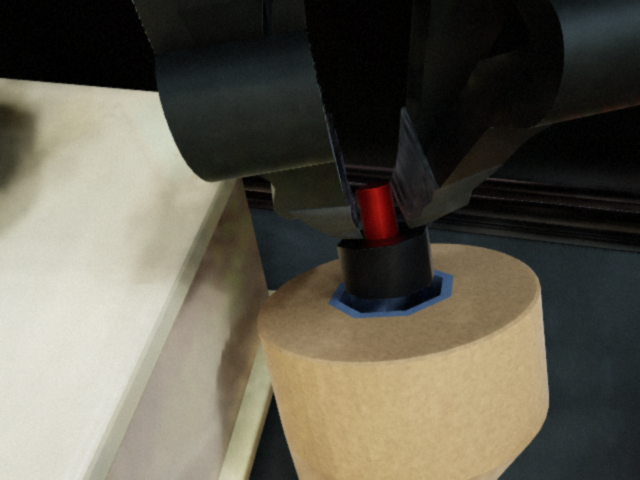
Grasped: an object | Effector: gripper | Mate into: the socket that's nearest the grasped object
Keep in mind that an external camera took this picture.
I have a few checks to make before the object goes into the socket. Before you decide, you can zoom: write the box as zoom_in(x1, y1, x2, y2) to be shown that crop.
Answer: zoom_in(300, 160, 500, 360)
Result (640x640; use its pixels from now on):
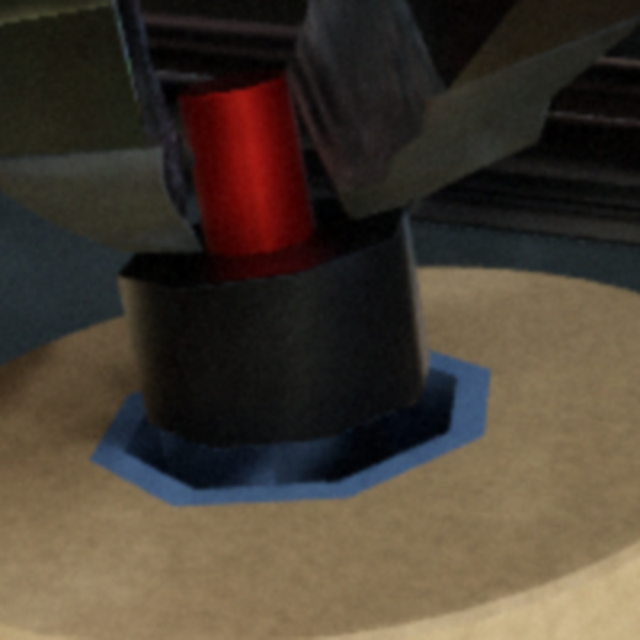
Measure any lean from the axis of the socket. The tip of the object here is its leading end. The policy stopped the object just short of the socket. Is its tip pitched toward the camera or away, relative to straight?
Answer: Its tip is pitched toward the camera.
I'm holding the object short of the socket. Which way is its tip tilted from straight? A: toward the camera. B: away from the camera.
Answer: A
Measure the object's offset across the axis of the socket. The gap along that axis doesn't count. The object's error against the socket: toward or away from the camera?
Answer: Away
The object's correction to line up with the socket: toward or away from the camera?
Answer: Toward
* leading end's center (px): (290, 393)
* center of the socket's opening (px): (291, 414)
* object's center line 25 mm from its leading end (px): (239, 120)
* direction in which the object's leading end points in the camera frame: [0.21, 0.95, 0.23]
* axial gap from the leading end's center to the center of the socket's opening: 1.3 mm
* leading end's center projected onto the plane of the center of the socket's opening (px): (292, 406)
